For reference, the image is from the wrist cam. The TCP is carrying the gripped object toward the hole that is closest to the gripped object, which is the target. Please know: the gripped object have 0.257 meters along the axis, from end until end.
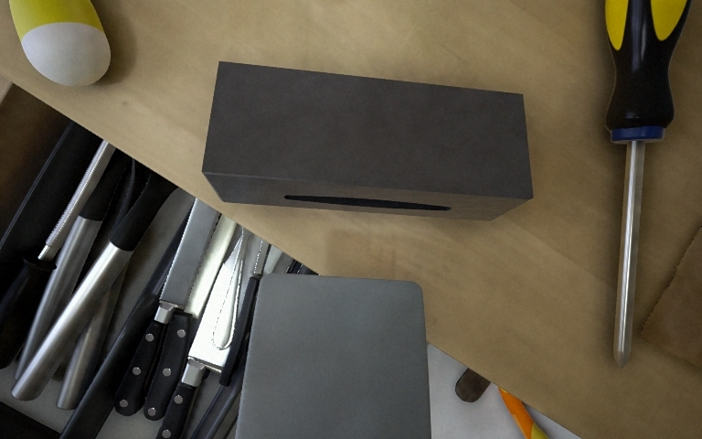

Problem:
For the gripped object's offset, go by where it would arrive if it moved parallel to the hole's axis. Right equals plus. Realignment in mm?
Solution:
8.3 mm
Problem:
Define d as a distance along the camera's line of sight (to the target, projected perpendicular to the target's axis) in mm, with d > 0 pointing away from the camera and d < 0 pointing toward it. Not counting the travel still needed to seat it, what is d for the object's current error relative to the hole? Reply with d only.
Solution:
-2.0
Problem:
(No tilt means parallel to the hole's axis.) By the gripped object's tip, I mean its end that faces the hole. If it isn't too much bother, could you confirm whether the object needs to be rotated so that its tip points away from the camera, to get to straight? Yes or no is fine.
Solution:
No
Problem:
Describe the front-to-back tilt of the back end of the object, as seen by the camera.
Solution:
Leaning toward the camera
